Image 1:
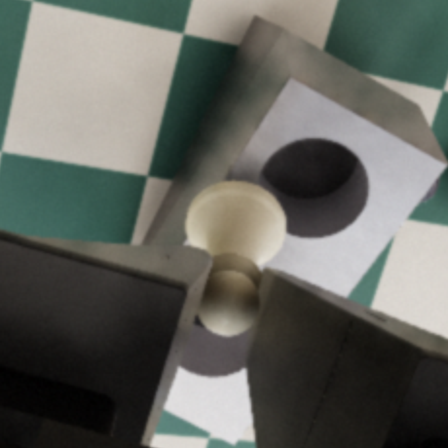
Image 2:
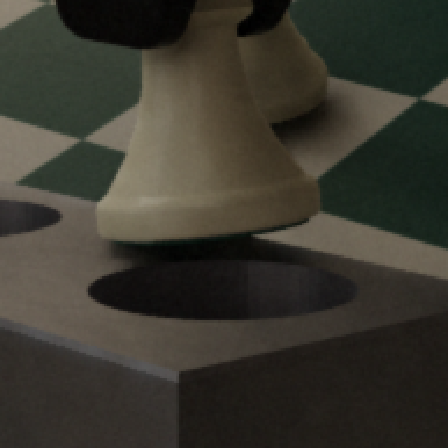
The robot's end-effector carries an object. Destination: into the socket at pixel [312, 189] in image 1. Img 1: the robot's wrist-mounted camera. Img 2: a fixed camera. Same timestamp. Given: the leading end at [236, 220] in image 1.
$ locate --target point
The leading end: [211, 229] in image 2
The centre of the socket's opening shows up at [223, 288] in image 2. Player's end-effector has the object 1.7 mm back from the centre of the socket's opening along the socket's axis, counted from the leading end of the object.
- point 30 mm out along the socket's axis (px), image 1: [322, 261]
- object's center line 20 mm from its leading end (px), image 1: [230, 280]
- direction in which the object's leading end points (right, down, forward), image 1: [0.13, -0.51, 0.85]
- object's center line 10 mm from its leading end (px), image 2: [198, 121]
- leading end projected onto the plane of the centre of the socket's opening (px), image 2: [211, 247]
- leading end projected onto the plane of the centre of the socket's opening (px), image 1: [236, 216]
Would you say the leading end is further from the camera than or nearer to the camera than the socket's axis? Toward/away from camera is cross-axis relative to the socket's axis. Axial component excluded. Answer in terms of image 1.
further
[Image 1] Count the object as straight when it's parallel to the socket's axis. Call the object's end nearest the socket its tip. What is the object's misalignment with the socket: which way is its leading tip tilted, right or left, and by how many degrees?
Right, 2.6 degrees
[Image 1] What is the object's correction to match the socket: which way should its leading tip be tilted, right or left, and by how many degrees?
Left, 2.6 degrees
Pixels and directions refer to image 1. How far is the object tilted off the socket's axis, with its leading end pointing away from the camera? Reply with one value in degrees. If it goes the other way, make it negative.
-7.3
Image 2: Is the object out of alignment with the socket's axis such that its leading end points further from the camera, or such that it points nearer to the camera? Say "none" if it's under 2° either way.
nearer
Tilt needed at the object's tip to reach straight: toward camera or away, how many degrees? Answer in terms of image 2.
Away, 4.5°
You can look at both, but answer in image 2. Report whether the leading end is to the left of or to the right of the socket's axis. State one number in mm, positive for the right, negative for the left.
-1.1
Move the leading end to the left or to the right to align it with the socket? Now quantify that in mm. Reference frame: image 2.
1.1 mm right
